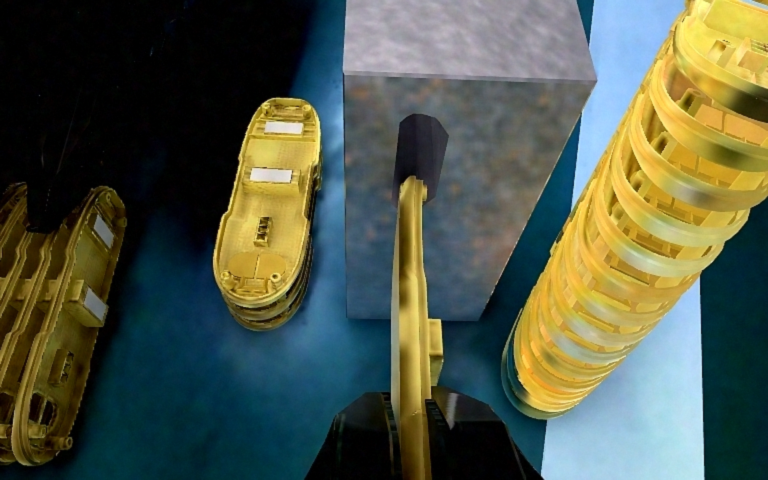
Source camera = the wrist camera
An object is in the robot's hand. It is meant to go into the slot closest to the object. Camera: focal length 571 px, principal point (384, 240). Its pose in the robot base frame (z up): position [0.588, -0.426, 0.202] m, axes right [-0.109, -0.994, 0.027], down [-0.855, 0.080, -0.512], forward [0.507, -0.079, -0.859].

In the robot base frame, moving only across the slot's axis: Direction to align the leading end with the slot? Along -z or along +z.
+z
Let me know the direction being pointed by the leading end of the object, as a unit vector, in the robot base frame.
[0.98, -0.12, -0.14]
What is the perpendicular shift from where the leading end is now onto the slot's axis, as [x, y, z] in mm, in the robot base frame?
[-0.2, -1.4, 10.1]
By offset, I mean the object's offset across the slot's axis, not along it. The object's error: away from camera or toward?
Away from the camera.
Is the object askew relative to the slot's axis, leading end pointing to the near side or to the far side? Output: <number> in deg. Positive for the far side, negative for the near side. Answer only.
8
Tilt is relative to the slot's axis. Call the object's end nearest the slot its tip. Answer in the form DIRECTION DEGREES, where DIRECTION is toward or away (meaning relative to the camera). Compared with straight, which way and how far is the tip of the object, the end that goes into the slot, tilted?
away 8
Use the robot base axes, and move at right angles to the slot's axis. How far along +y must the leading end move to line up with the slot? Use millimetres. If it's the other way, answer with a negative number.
-1.4
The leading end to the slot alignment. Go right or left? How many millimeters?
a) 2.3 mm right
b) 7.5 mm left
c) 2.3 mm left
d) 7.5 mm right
a
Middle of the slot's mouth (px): (418, 167)
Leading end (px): (409, 196)
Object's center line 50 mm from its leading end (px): (414, 380)
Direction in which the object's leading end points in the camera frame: [0.01, -0.78, 0.63]
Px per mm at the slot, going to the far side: 2.6
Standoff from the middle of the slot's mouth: 1.2 mm
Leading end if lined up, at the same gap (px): (418, 171)
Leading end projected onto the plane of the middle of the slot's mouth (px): (409, 192)
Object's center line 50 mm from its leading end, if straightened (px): (414, 392)
